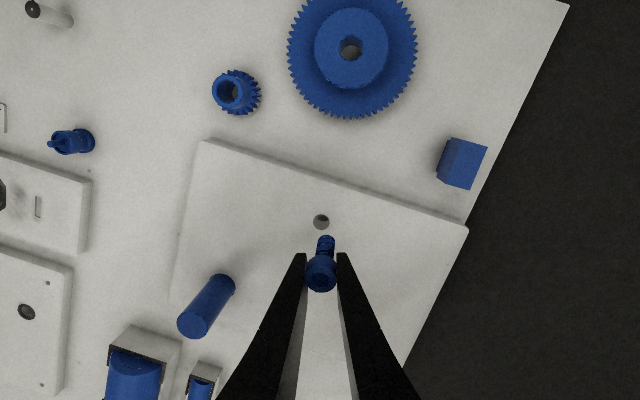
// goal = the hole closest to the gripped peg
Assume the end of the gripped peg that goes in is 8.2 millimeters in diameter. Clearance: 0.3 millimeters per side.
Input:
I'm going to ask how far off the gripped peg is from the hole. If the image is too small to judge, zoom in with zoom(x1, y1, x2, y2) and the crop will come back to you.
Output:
zoom(290, 190, 390, 290)
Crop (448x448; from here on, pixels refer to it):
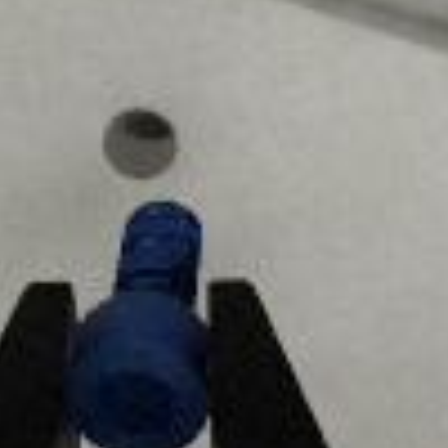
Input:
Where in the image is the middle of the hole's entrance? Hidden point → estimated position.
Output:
[140, 144]
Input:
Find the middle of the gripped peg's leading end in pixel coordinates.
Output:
[163, 230]
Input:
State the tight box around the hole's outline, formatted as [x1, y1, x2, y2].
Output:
[103, 109, 176, 179]
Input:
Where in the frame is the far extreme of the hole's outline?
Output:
[132, 178]
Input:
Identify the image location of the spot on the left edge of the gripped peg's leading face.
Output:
[125, 221]
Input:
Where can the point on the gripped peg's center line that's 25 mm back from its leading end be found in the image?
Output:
[141, 375]
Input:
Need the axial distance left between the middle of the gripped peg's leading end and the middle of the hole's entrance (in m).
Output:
0.024 m
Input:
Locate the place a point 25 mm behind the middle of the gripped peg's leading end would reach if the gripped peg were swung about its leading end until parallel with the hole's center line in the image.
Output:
[142, 343]
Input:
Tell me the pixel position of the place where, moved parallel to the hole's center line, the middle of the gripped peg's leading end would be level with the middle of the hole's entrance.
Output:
[178, 152]
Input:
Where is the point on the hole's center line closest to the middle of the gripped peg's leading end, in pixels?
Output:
[119, 221]
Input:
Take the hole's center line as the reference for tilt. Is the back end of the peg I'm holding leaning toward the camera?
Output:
No.
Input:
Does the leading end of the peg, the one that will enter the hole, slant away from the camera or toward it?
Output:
toward
